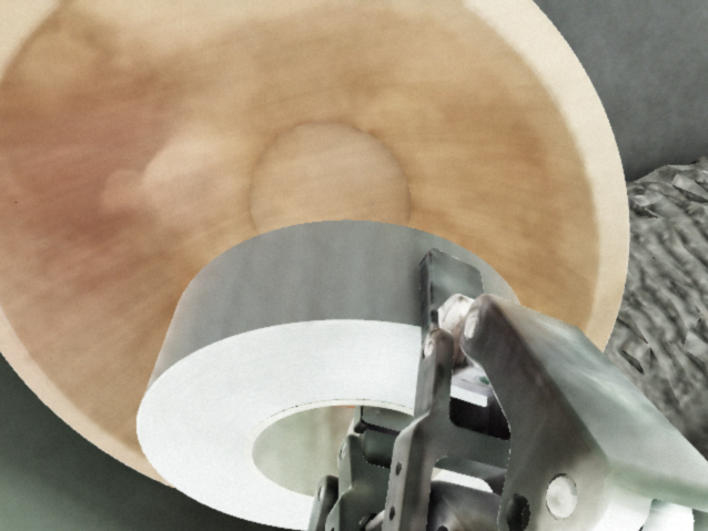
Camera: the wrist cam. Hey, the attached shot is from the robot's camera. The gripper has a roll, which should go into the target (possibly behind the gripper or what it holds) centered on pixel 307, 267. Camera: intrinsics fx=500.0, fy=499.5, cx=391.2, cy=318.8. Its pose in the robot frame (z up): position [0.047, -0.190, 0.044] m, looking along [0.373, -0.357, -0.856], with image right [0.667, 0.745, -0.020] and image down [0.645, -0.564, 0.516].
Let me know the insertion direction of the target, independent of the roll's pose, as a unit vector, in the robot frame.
[0.00, 0.00, -1.00]
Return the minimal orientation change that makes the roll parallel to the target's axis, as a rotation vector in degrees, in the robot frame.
[-8, -14, 0]
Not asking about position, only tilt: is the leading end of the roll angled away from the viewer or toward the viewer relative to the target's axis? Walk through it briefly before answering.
Leading end at [354, 361]
30 mm back along its center line: [352, 418]
If it were straight, that would be at [347, 405]
The difference has a component of 13.8 px away from the viewer
At about 1.87 px/mm, that's 13.8 / 1.87 = 7.4 mm
Its tail end leans asin(7.4 / 30) = 14° that way, so its leading end points toward the viewer
Answer: Toward
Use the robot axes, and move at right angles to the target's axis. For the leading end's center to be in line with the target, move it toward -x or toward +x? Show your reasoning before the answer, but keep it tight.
Move to the right ≈ -34.0 mm, along [0.85, 0.53, 0.00]
Move away from the viewer ≈ -7.2 mm, along [0.53, -0.85, 0.00]
x: -34.0 × 0.85 + -7.2 × 0.53 = -32.7 mm
Answer: -x
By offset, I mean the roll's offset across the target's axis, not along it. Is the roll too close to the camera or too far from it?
Too far
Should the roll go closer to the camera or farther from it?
Closer
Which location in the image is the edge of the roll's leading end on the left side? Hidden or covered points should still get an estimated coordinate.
[172, 335]
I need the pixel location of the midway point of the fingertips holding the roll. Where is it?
[414, 308]
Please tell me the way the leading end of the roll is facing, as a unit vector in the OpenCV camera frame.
[-0.03, -0.73, 0.68]
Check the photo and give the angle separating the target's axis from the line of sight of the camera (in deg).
27 degrees
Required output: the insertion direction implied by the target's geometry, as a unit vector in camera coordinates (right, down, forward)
[0.02, -0.52, 0.86]
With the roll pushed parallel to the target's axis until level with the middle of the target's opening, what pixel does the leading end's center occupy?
[363, 293]
